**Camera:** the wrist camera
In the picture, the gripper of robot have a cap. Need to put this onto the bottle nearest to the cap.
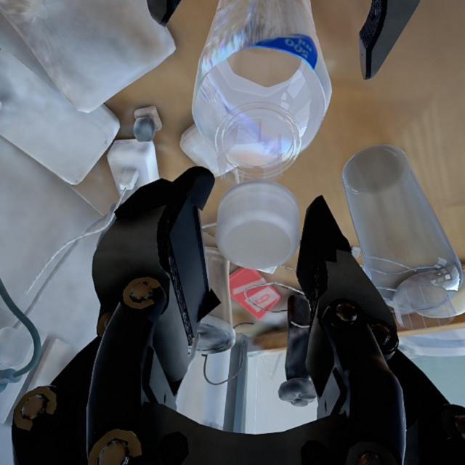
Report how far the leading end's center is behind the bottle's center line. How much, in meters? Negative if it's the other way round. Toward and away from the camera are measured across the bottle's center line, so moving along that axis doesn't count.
0.0144
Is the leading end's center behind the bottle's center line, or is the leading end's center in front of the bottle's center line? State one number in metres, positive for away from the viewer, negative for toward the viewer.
0.0144
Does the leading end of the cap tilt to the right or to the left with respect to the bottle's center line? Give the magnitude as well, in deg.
0°
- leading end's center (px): (258, 210)
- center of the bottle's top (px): (249, 168)
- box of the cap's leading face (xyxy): [218, 178, 298, 237]
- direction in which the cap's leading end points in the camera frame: [0.07, -0.72, 0.69]
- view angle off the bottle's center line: 36°
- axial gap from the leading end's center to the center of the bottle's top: 0.0067 m
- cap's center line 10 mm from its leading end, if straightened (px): (257, 230)
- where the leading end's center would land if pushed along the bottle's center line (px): (258, 198)
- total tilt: 1°
